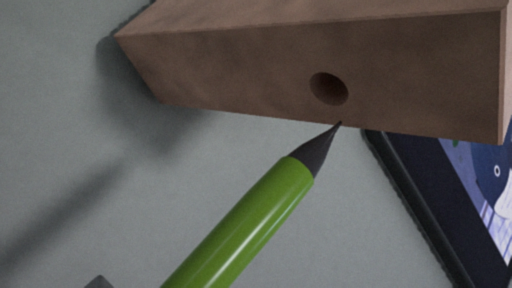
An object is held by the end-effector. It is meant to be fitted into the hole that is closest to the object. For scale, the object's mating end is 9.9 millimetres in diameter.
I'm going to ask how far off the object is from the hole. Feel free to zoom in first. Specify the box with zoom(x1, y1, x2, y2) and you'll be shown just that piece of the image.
zoom(240, 20, 460, 240)
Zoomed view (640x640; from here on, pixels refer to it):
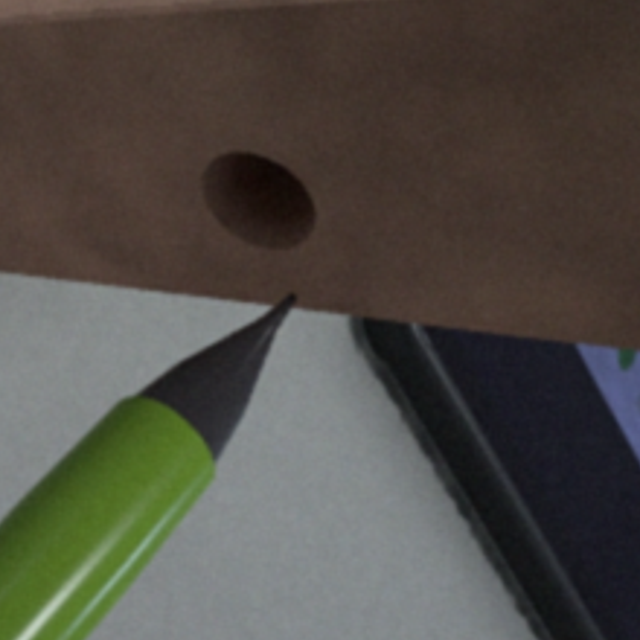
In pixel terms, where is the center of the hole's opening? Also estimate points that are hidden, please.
[257, 202]
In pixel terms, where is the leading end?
[292, 296]
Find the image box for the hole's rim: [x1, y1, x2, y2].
[201, 152, 315, 249]
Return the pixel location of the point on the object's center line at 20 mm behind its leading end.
[155, 451]
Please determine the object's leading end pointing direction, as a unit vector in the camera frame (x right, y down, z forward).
[0.63, -0.62, 0.48]
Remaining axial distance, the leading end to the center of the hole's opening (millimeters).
4 mm
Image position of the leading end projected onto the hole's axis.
[234, 236]
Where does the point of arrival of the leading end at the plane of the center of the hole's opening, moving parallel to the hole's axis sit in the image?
[314, 262]
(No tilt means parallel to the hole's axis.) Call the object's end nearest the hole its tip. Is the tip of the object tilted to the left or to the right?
The tip is tilted to the right.
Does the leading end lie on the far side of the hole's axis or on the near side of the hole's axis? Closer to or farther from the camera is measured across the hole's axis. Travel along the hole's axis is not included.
Far side
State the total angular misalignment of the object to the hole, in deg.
7.7
